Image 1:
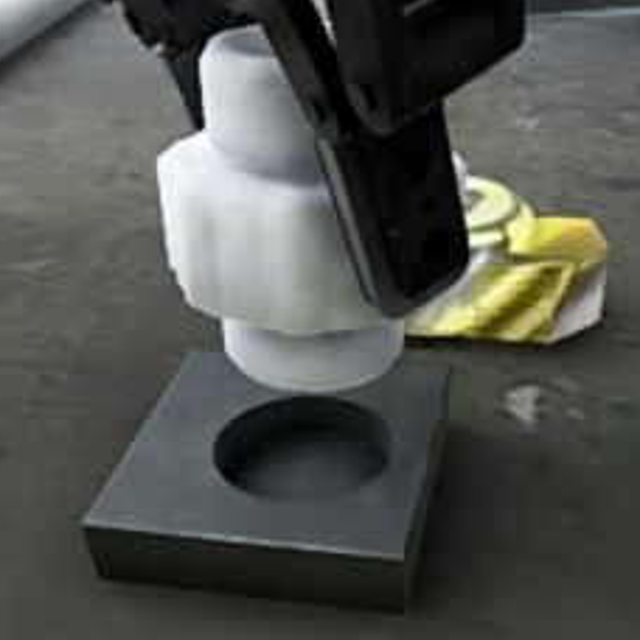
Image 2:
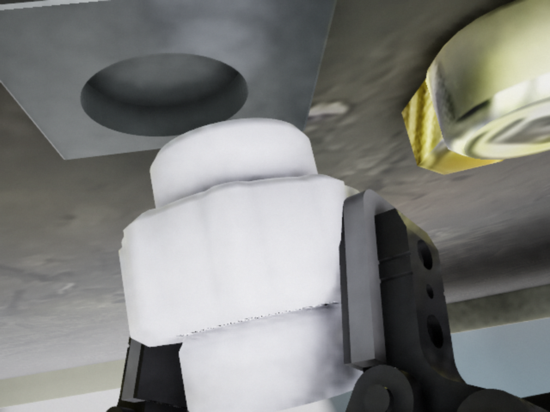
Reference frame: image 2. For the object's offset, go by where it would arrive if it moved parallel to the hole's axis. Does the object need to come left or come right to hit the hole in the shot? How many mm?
Left, 15.0 mm
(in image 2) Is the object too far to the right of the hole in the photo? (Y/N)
Y
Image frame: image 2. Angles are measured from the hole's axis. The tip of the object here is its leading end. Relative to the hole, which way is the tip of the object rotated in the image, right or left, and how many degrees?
Left, 3 degrees
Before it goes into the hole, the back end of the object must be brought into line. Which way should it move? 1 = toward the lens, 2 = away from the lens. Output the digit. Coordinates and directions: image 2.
1
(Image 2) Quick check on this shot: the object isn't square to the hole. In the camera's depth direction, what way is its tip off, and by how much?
Toward the camera, 2°
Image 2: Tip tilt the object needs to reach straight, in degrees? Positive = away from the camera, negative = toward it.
+2°
